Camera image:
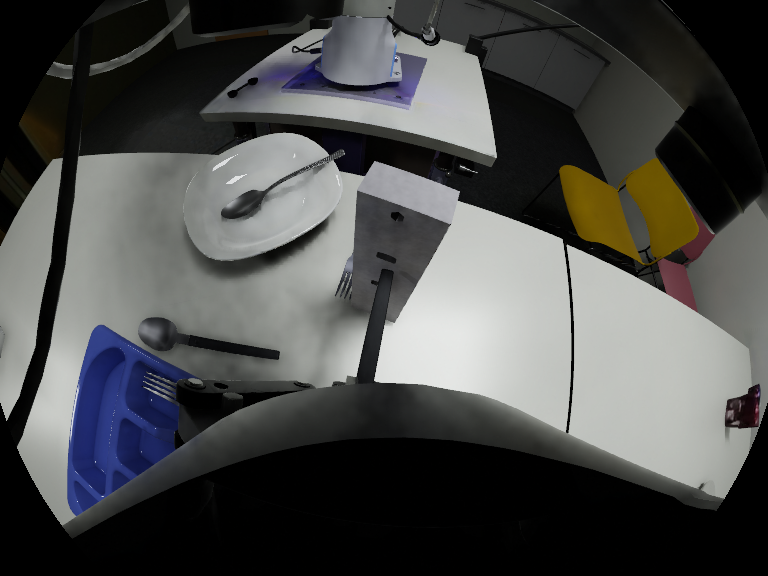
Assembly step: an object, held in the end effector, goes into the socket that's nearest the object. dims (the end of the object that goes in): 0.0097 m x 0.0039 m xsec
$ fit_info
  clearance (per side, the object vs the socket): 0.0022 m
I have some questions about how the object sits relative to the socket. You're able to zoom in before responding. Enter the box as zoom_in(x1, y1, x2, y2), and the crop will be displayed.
zoom_in(330, 220, 430, 320)
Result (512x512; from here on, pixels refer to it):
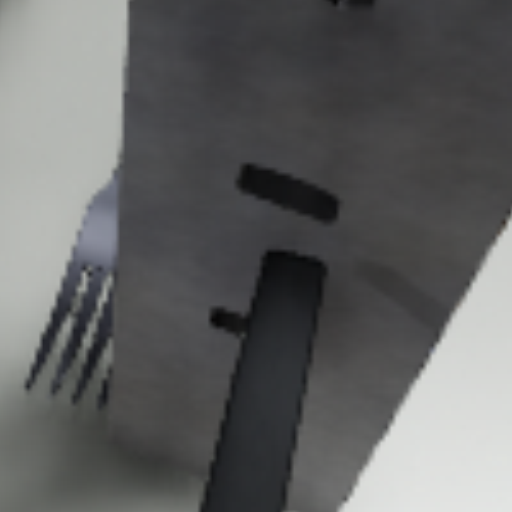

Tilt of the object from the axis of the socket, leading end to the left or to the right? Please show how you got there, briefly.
Leading end at (296, 254)
20 mm back along its center line: (267, 391)
If it were straight, that would be at (245, 383)
The difference has a component of 23.3 px to the right
At about 7.81 px/mm, that's 23.3 / 7.81 = 3.0 mm
Its tail end leans asin(3.0 / 20) = 9° that way, so its leading end points to the left
Final answer: Left

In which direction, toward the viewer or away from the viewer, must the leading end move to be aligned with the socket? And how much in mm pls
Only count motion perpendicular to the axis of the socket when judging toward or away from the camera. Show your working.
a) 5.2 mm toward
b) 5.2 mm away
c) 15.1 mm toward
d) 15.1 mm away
Leading end at (296, 254), socket at (288, 192)
Gap along the axis ≈ 5.5 mm
Pushed straight in, it lands at (309, 221)
Its miss has a component of 19.1 px away from the viewer
Scale that way ≈ 3.7 px/mm
Offset = 19.1 / 3.7 = 5.2 mm
Final answer: a

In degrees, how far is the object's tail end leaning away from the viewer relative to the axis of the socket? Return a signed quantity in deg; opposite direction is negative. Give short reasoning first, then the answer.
If it were straight, the object would be seen about 62° from end-on
It's seen about 63° from end-on
Its tail end leans 63 - 62 = 1° away from the viewer, so its leading end points toward the viewer
Final answer: 1

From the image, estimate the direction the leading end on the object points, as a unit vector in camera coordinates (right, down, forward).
[0.19, -0.90, 0.39]

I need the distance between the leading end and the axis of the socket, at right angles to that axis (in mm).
6.6 mm
